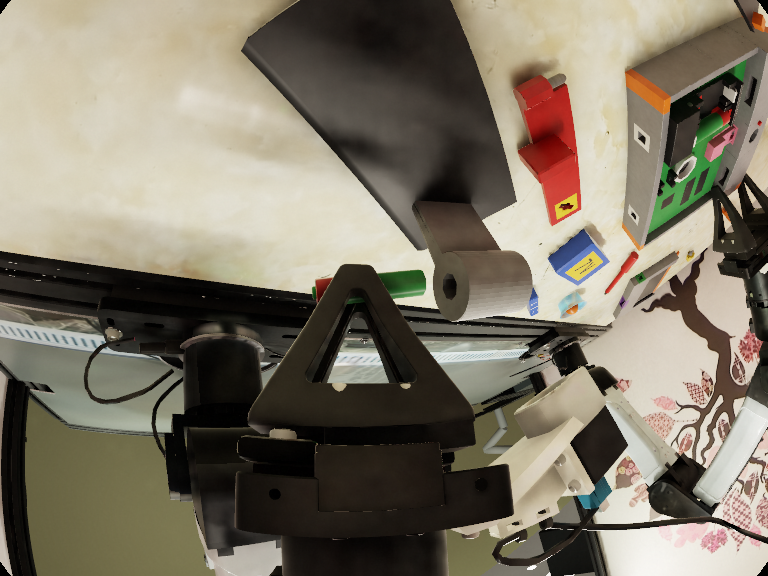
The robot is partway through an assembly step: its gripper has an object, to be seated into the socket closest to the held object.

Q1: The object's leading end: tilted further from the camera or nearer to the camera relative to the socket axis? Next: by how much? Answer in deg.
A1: 6° nearer

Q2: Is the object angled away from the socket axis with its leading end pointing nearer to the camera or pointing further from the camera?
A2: Nearer

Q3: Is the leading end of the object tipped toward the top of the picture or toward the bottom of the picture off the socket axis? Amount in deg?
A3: 1° up

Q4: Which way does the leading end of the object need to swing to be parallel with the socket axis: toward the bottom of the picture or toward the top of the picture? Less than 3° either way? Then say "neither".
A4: neither
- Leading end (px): (422, 282)
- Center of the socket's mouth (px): (449, 286)
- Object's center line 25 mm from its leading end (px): (371, 287)
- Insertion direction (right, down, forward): [0.94, -0.07, 0.34]
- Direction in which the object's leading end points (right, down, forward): [0.97, -0.10, 0.24]
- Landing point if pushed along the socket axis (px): (449, 280)
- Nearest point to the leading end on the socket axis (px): (421, 288)
